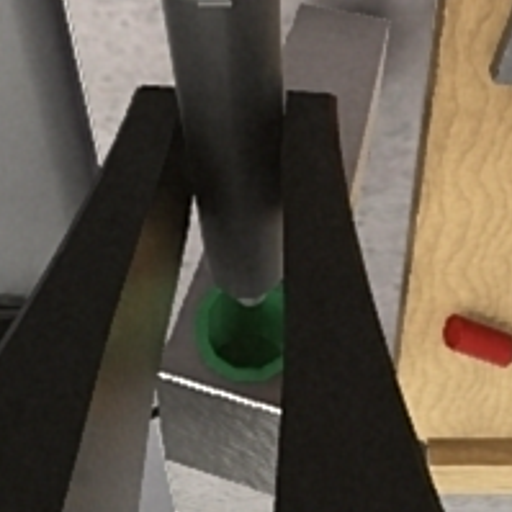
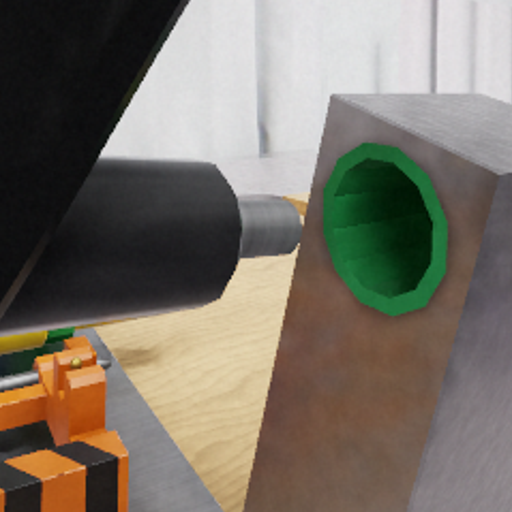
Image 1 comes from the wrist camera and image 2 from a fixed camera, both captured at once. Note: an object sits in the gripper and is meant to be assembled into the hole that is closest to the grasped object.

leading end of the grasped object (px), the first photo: [251, 289]
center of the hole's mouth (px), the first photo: [249, 323]
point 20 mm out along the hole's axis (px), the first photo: [250, 262]
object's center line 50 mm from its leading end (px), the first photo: [234, 122]
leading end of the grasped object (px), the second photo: [285, 227]
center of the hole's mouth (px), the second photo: [378, 226]
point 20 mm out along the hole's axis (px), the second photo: [247, 251]
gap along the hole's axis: 14.8 mm
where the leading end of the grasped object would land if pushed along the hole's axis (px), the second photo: [377, 211]
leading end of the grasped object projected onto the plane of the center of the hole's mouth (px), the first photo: [250, 333]
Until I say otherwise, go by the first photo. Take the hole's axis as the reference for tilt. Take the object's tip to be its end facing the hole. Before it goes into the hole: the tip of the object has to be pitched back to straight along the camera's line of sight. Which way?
Toward the lens
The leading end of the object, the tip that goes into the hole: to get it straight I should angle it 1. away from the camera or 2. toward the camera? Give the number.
2
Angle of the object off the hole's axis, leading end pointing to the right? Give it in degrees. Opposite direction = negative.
+3.0
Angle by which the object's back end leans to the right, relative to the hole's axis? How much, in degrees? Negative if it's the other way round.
-3.0
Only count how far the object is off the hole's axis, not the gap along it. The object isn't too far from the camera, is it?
No, it isn't.
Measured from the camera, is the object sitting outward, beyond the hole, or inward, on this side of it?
Inward
